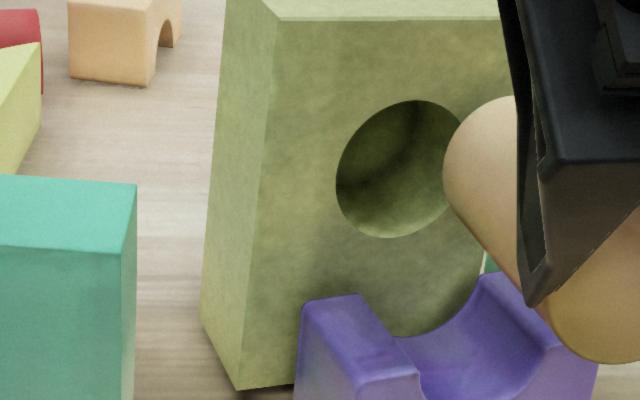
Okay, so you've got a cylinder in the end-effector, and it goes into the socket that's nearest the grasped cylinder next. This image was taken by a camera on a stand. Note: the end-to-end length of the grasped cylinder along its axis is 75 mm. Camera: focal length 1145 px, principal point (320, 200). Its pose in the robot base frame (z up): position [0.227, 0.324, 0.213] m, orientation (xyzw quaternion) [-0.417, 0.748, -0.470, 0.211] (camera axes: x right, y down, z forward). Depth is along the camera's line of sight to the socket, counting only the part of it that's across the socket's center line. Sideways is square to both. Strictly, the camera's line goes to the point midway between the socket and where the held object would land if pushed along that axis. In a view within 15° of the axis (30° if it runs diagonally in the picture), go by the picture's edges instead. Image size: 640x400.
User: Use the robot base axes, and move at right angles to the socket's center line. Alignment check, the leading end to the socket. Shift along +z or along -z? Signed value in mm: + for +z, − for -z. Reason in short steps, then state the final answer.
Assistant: Move down in the image ≈ 21.2 mm, along [0.16, 0.66, -0.73]
Move farther from the camera ≈ -13.6 mm, along [-0.17, -0.71, -0.68]
z: 21.2 × -0.73 + -13.6 × -0.68 = -6.2 mm
So: -6.2
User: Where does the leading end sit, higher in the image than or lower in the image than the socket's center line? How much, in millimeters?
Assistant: 21.2 mm higher
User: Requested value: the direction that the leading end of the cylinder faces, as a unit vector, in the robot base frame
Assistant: [0.91, -0.40, -0.13]
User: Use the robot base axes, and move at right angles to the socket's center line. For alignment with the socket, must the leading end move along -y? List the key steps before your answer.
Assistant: Move down in the image ≈ 21.2 mm, along [0.16, 0.66, -0.73]
Move farther from the camera ≈ -13.6 mm, along [-0.17, -0.71, -0.68]
y: 21.2 × 0.66 + -13.6 × -0.71 = 23.6 mm
So: no
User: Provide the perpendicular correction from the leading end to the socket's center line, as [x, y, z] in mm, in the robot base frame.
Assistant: [5.6, 23.8, -6.2]
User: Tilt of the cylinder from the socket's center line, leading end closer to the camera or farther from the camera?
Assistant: farther
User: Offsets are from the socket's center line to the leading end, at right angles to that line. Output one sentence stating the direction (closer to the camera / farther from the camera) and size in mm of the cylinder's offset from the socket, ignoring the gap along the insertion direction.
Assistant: The cylinder is 13.6 mm farther from the camera.
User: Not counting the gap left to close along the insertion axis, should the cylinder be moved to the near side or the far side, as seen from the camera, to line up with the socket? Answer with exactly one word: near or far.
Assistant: near
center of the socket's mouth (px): (403, 171)
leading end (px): (507, 165)
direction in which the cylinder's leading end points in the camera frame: [-0.19, -0.36, 0.91]
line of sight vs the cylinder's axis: 28 degrees
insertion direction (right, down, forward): [-0.36, -0.46, 0.81]
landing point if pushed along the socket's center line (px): (483, 143)
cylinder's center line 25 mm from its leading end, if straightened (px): (555, 207)
